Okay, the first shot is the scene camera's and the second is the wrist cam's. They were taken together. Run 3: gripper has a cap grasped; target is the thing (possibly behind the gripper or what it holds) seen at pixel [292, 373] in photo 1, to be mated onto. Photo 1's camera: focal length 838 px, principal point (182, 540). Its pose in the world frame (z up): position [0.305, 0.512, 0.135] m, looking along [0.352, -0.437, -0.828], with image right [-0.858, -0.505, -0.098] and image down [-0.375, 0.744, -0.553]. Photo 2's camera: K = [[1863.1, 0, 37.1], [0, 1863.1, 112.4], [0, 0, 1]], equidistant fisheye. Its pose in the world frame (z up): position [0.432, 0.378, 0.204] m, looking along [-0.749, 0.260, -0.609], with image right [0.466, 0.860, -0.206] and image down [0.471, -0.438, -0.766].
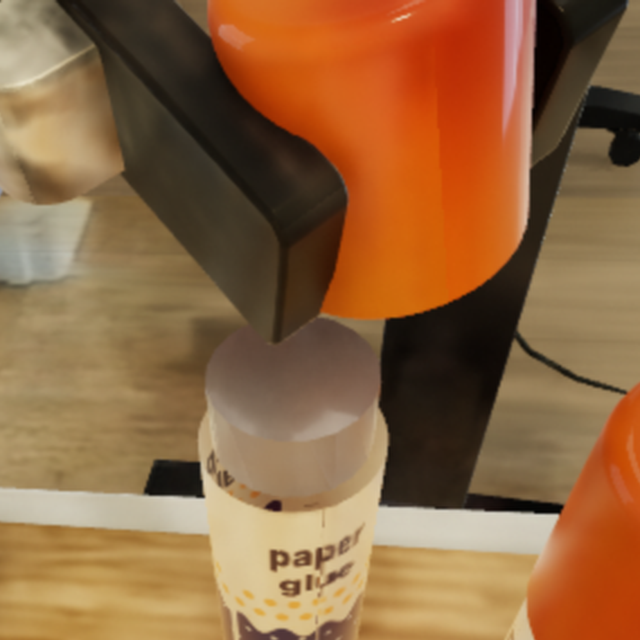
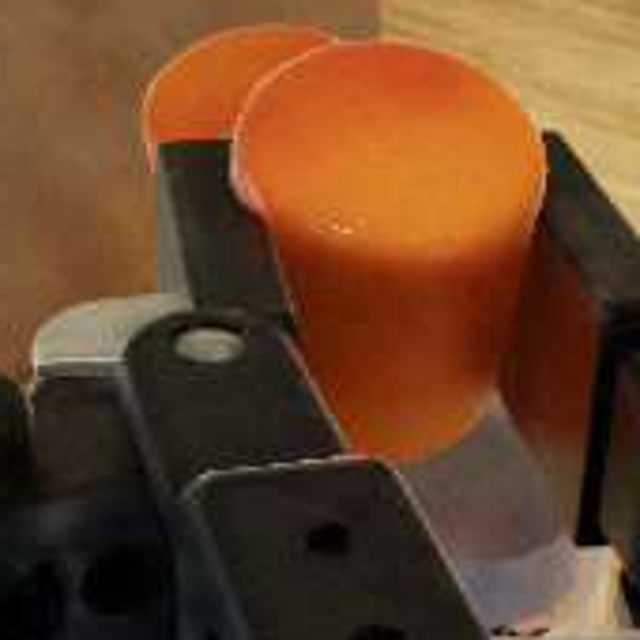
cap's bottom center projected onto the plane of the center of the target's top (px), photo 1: (377, 350)
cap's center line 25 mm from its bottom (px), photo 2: (391, 160)
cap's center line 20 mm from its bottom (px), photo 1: (370, 43)
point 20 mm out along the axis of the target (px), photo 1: (293, 233)

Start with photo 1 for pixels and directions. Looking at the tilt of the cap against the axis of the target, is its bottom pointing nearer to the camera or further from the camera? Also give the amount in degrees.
further, 3°

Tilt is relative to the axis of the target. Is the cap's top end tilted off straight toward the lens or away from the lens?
Toward the lens, 3 degrees.
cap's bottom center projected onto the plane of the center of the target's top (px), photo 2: (374, 469)
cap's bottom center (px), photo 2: (359, 352)
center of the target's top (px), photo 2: (484, 475)

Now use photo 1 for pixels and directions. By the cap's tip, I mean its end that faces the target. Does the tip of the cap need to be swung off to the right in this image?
No.

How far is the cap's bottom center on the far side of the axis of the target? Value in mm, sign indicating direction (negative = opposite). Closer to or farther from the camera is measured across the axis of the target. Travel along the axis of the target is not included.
4

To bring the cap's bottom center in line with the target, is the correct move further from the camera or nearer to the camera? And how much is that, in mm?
nearer, 4 mm
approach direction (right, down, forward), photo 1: [0.10, 0.55, 0.83]
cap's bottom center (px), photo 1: (392, 230)
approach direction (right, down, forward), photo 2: [0.21, 0.77, 0.61]
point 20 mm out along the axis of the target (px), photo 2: (476, 335)
